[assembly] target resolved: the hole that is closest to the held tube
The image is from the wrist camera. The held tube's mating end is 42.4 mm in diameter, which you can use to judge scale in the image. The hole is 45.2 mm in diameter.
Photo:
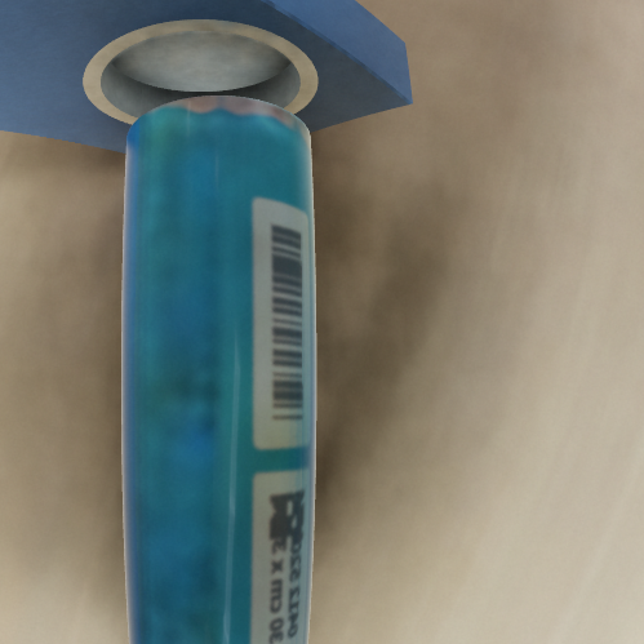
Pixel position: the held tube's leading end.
(218, 136)
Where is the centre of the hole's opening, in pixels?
(200, 85)
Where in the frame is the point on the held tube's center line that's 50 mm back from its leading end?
(218, 332)
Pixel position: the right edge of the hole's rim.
(299, 89)
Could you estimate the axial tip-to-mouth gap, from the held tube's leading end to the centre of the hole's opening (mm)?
12 mm
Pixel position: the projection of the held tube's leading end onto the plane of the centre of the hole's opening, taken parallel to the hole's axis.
(218, 97)
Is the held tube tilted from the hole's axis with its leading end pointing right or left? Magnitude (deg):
0°
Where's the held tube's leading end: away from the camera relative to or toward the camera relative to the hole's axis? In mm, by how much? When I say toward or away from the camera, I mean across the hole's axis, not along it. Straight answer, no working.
Away, 6 mm
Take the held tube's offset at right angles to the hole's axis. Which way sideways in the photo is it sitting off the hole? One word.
right
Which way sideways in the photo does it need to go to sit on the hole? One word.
left
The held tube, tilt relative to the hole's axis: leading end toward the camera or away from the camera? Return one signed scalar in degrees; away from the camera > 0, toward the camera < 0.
0
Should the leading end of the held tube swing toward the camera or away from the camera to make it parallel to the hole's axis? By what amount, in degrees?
0°
